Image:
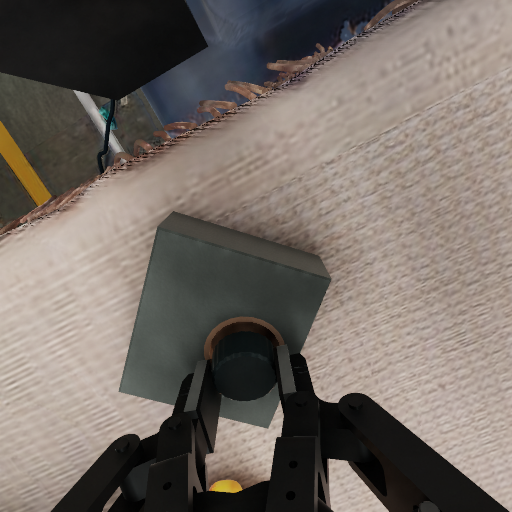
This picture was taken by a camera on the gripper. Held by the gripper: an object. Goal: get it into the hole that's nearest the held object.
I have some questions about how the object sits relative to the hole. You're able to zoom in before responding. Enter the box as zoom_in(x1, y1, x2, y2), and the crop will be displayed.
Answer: zoom_in(150, 270, 300, 420)
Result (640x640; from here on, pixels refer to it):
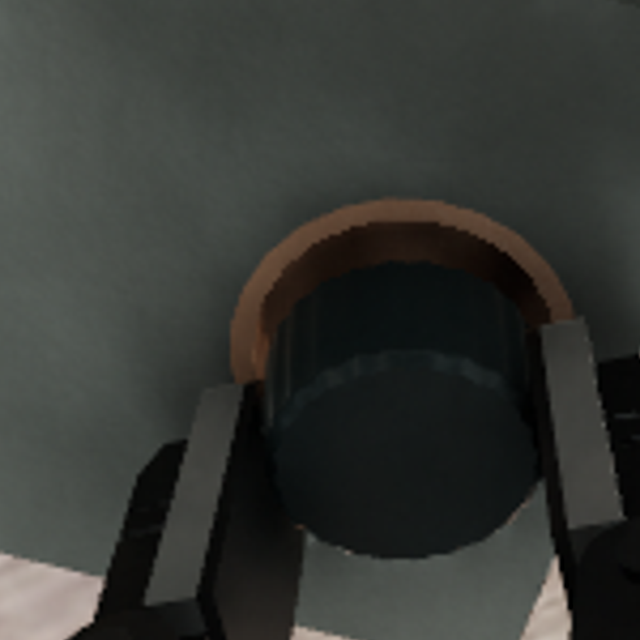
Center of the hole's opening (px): (404, 353)
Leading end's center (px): (402, 367)
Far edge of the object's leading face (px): (398, 467)
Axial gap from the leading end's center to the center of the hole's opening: 3.3 mm
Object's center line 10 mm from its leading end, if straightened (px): (400, 421)
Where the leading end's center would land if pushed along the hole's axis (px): (403, 351)
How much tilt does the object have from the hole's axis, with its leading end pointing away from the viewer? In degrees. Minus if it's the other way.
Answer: -8
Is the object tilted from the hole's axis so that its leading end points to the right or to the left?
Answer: Left
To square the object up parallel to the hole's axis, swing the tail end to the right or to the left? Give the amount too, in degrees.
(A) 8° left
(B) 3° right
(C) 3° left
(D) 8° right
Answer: C
